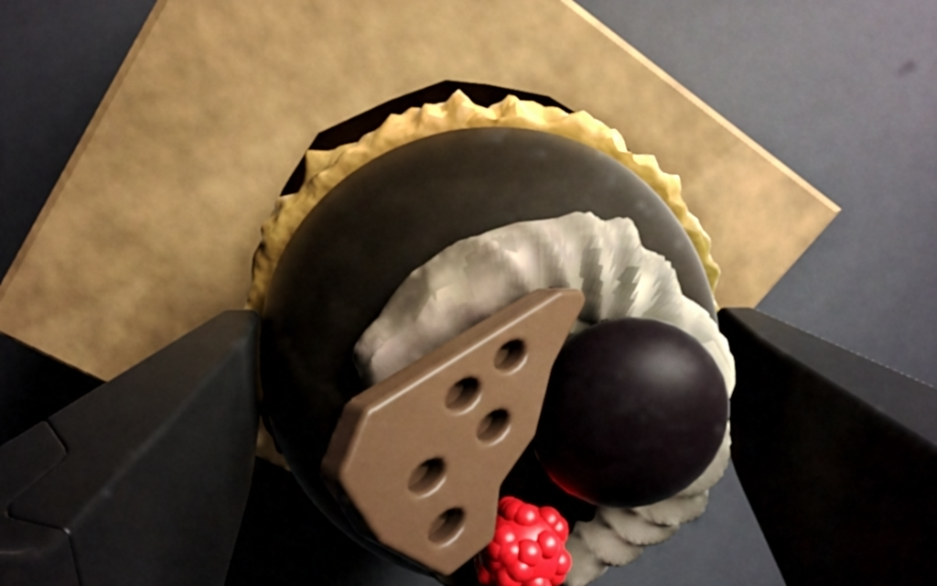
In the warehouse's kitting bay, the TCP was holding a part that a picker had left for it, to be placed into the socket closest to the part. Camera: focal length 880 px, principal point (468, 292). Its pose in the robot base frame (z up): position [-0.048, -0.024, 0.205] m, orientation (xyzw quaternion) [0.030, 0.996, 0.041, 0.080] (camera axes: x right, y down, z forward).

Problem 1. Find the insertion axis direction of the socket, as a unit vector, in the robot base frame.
[0.23, -0.37, -0.90]
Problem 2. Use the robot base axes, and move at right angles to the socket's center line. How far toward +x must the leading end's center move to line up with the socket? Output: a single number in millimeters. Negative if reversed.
0.3
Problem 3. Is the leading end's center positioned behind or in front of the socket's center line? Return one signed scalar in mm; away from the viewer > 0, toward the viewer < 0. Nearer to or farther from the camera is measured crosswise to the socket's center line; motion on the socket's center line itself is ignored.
-4.1
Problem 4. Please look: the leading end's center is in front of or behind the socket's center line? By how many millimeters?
In front, 4.1 mm
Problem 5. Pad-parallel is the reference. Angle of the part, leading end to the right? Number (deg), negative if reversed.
-1
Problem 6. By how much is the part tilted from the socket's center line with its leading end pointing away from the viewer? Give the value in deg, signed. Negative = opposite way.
4
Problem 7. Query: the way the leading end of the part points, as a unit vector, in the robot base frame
[0.22, -0.30, -0.93]
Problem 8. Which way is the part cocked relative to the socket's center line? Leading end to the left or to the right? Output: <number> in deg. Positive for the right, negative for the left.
0
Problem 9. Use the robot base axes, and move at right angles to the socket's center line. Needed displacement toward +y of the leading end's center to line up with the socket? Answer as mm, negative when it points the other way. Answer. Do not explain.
3.8
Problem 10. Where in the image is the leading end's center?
(479, 324)
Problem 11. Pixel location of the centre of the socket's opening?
(464, 285)
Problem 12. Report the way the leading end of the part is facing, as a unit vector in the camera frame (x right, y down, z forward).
[-0.09, -0.37, 0.93]
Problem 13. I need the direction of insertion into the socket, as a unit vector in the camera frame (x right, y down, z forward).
[-0.11, -0.43, 0.89]
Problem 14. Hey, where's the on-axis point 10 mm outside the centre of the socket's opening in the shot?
(471, 313)
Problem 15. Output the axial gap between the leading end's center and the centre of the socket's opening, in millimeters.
21.6 mm
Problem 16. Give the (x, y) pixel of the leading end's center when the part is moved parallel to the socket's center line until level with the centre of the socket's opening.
(462, 262)
